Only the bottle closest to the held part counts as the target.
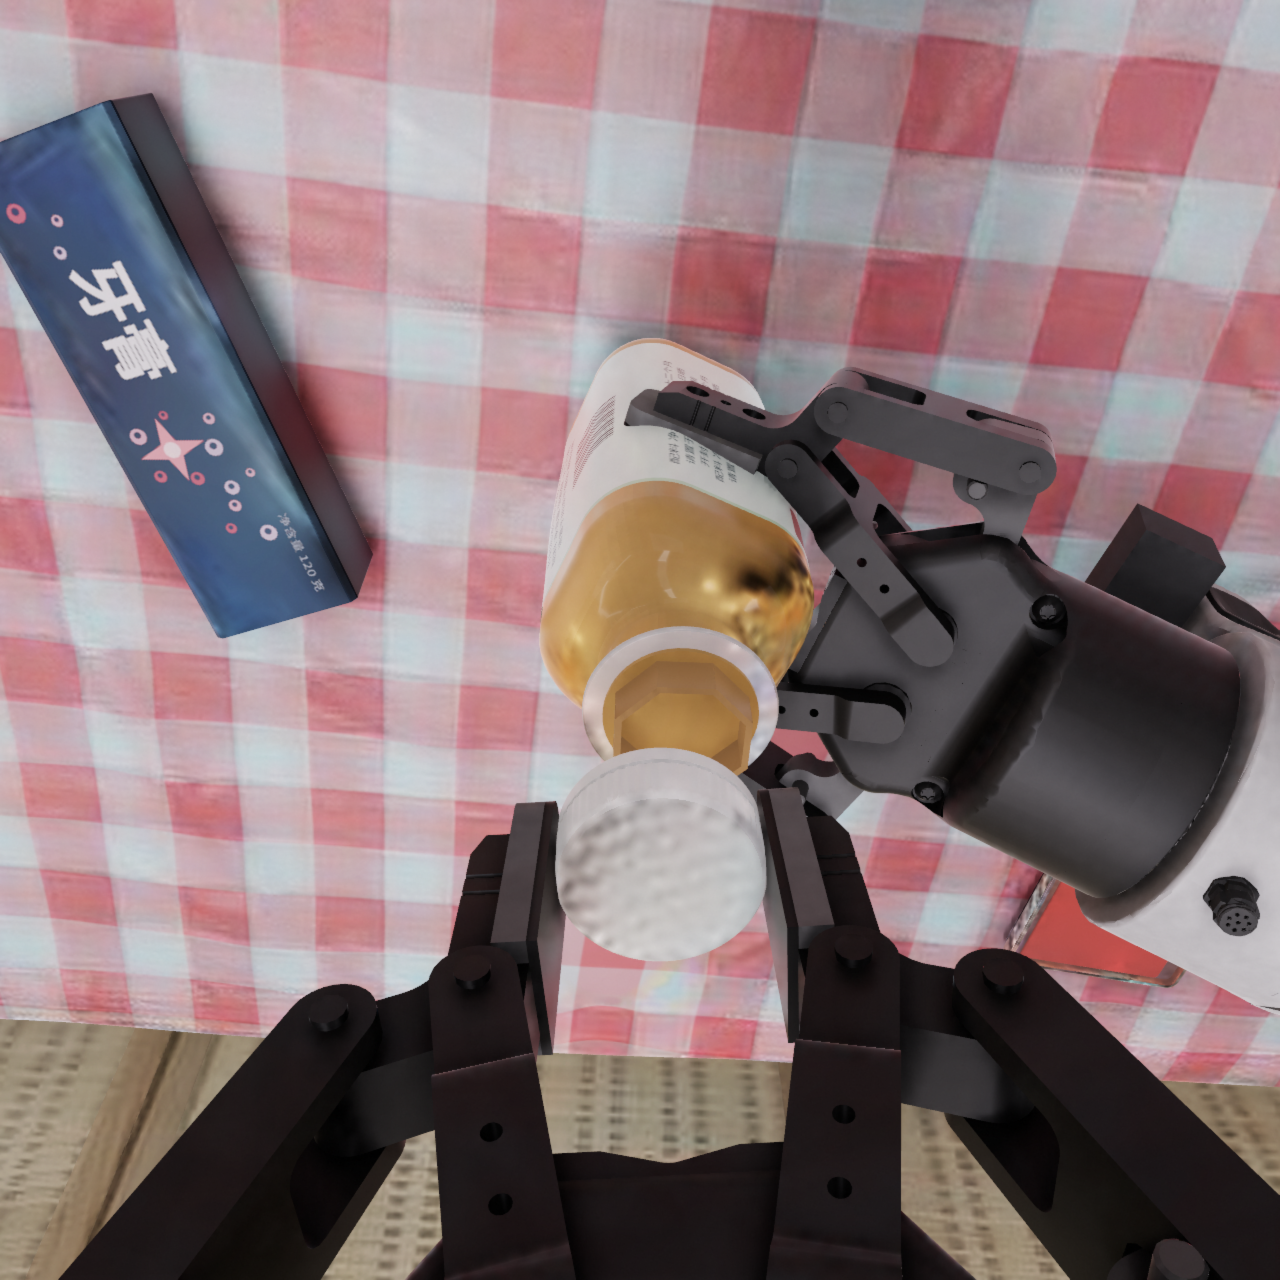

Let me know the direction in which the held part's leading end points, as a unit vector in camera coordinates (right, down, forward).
[-0.01, -0.44, 0.90]

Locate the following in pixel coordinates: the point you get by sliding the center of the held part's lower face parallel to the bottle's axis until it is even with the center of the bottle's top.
(656,713)

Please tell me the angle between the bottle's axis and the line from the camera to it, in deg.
37.3°

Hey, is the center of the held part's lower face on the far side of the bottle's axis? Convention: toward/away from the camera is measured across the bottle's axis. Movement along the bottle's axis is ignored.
No

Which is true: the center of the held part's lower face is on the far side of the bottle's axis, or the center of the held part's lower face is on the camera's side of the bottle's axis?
Camera's side

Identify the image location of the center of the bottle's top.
(682,744)

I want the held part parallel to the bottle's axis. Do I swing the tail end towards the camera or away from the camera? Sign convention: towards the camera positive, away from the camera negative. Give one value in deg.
-5.6

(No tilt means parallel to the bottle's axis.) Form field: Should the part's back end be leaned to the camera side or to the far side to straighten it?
The back end should be leaned 5.6° to the far side.

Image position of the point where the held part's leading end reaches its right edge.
(761,829)

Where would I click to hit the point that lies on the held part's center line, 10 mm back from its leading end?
(660,869)

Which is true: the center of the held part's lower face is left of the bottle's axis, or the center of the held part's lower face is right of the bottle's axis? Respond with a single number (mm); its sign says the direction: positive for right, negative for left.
-4.9

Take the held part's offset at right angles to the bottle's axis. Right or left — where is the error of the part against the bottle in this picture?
Left

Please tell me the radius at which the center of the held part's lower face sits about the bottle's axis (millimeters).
9.5 mm
